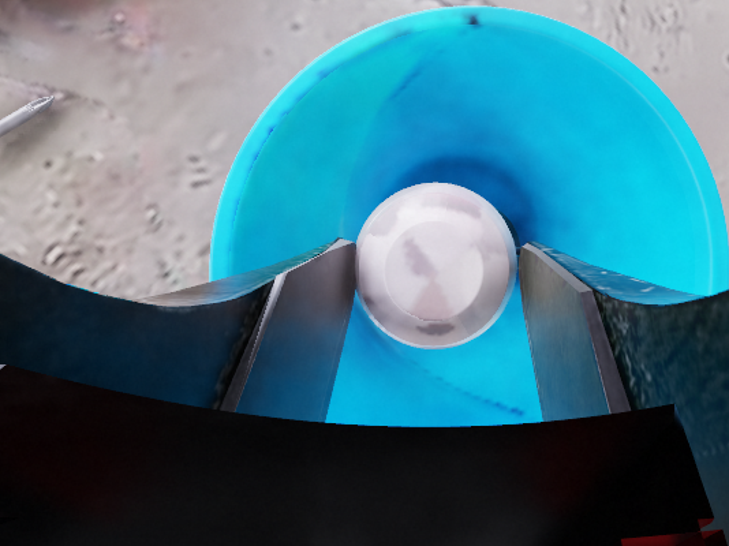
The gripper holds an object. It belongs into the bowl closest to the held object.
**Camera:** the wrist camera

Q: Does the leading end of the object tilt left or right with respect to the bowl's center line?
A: right
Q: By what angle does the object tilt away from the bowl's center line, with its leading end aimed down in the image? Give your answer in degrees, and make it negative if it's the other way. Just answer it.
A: 2
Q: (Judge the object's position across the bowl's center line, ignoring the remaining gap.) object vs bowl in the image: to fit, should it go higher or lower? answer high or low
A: high
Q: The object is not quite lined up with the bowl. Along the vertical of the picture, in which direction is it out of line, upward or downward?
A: Downward
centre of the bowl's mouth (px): [479, 255]
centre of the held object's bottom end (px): [435, 263]
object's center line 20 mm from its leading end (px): [433, 269]
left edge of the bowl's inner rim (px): [266, 257]
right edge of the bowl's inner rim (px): [672, 253]
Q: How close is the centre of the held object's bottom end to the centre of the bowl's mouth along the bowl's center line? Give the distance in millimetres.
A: Hard to tell from nearly end-on: probably 5 to 22 mm. A side view would help.
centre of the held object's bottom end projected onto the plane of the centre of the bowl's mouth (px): [433, 259]
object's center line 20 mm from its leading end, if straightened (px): [438, 272]
